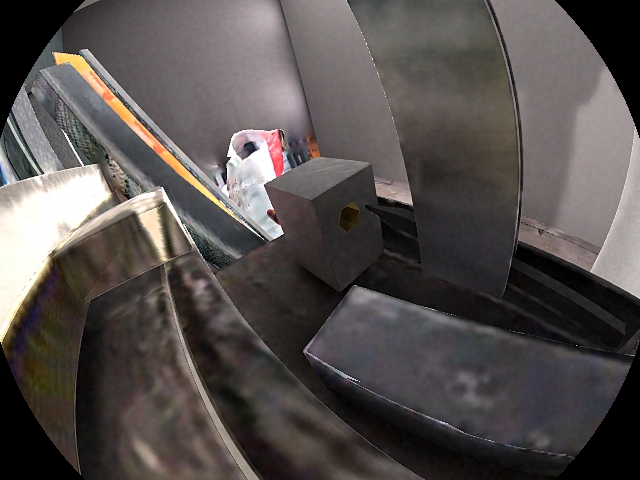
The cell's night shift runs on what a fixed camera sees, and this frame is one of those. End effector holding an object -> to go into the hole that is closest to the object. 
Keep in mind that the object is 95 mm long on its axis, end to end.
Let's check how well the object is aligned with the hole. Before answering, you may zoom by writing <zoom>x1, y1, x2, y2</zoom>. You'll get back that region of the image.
<zoom>320, 130, 450, 260</zoom>
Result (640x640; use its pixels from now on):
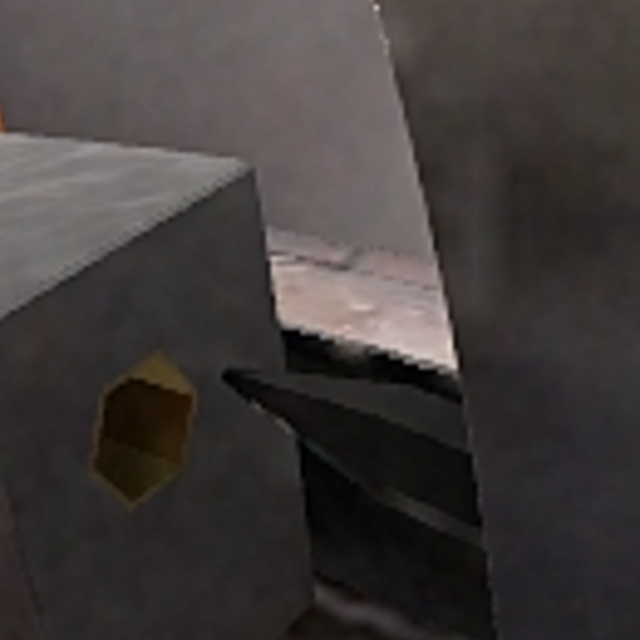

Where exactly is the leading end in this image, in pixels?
(224, 374)

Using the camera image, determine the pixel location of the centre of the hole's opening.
(145, 431)

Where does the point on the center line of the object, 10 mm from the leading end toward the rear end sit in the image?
(343, 422)

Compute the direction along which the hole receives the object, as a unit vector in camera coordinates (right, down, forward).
[-0.62, -0.33, 0.71]

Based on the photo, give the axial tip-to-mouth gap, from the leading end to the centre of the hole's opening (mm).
3.3 mm

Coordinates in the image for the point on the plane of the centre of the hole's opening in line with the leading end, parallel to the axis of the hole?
(189, 363)

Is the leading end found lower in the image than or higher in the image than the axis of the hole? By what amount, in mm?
Higher, 5.6 mm

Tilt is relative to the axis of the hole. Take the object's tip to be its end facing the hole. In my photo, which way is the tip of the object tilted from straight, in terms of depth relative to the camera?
Toward the camera

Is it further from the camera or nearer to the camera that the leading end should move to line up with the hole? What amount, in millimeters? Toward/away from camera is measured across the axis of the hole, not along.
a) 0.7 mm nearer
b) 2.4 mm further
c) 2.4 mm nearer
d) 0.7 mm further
c

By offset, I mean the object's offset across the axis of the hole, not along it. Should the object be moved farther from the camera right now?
No

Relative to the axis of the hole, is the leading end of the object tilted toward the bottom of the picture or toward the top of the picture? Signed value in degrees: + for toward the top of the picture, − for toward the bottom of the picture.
+4

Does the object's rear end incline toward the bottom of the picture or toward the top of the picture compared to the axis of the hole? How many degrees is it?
Down, 4°
